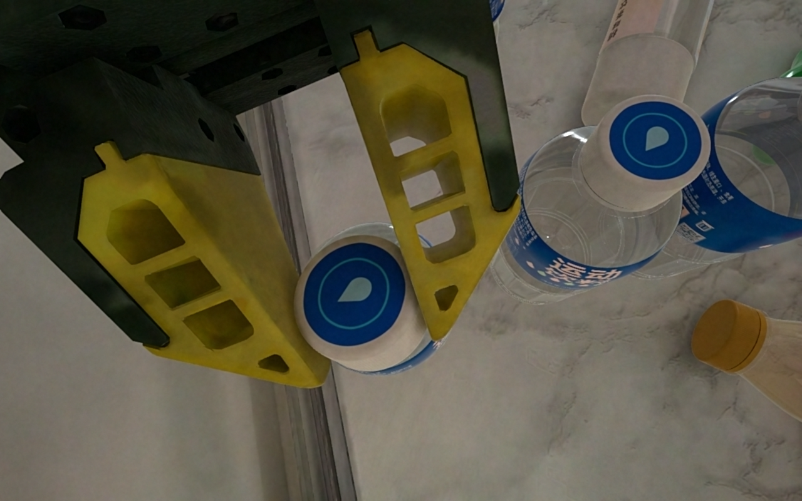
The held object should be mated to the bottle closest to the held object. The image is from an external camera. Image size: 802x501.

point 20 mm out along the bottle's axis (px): (326, 263)

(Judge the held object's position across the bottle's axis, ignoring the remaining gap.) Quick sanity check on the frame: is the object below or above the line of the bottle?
Below

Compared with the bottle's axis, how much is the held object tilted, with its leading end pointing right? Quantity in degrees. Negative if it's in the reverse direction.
6

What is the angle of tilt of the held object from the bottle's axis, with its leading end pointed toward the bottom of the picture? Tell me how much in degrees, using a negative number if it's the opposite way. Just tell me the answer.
11
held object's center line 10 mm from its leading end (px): (360, 299)
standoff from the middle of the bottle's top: 9.3 mm
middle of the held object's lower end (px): (371, 310)

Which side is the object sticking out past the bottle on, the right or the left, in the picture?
right
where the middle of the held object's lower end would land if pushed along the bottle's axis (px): (378, 312)
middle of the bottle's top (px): (347, 276)
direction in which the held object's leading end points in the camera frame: [0.22, 0.40, 0.89]
